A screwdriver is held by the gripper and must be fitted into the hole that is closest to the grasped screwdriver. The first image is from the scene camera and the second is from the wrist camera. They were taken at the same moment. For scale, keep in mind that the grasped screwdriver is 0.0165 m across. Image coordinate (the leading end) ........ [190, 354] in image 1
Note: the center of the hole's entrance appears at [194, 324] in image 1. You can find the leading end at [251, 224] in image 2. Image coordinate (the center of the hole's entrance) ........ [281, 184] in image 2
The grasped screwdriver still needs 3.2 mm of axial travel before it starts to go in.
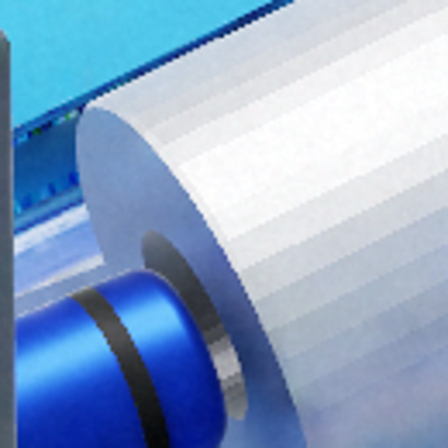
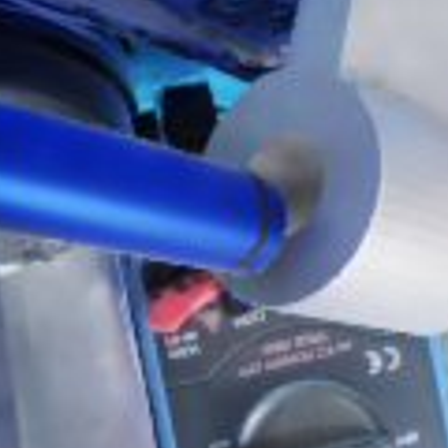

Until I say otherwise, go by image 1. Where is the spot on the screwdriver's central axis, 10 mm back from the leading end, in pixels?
[79, 400]
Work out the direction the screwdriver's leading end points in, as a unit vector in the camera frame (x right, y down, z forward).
[0.91, -0.37, 0.19]
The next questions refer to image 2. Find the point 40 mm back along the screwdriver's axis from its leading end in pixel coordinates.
[72, 183]
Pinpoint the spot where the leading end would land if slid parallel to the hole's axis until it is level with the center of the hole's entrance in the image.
[264, 228]
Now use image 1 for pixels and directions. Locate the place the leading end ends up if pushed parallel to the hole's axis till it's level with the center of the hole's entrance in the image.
[225, 336]
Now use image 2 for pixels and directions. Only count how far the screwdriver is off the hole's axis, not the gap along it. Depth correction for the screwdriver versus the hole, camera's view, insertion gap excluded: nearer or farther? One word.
nearer
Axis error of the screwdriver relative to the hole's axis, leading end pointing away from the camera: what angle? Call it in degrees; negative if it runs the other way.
4
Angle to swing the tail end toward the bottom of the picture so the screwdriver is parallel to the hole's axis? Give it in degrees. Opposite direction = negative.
-1
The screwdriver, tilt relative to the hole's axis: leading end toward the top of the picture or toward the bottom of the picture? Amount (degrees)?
up, 1 deg
